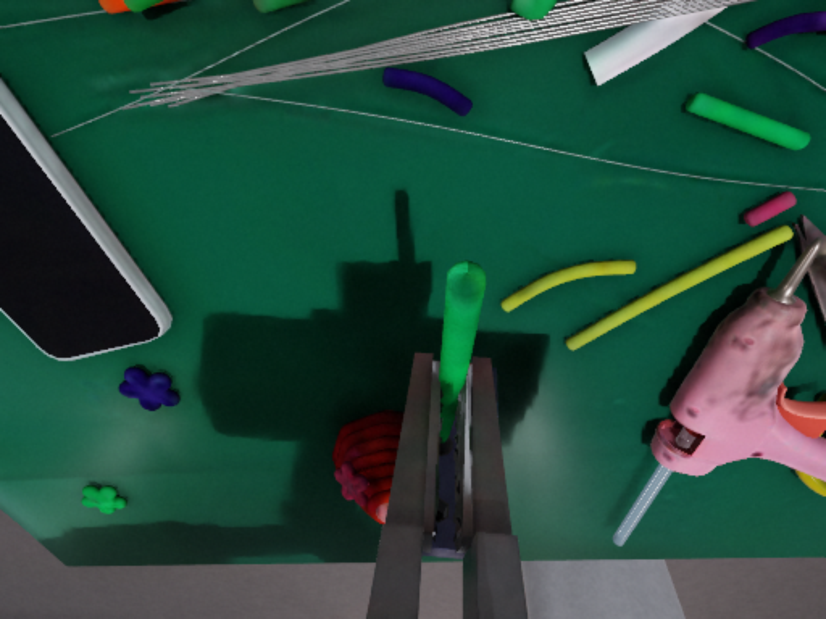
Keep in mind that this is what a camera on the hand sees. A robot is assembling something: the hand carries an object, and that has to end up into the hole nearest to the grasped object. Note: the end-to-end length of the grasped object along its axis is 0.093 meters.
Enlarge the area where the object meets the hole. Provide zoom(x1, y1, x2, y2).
zoom(350, 380, 520, 550)
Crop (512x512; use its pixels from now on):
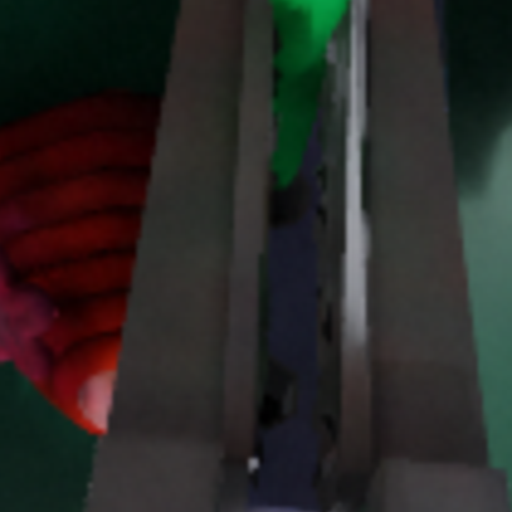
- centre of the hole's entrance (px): (275, 194)
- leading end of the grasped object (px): (268, 166)
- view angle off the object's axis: 15°
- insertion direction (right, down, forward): [-0.01, 0.54, 0.84]
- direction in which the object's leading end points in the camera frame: [0.00, 0.51, 0.86]
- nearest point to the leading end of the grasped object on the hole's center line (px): (292, 118)
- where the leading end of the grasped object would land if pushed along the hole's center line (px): (254, 236)
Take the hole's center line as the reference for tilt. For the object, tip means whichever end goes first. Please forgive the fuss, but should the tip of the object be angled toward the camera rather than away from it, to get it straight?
Yes
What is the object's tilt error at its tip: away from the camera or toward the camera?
The tip is off by 2° away from the camera.
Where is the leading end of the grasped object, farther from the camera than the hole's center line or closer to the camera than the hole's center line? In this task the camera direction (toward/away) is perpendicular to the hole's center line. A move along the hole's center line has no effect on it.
closer
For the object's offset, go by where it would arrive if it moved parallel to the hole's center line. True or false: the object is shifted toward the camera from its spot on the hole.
True
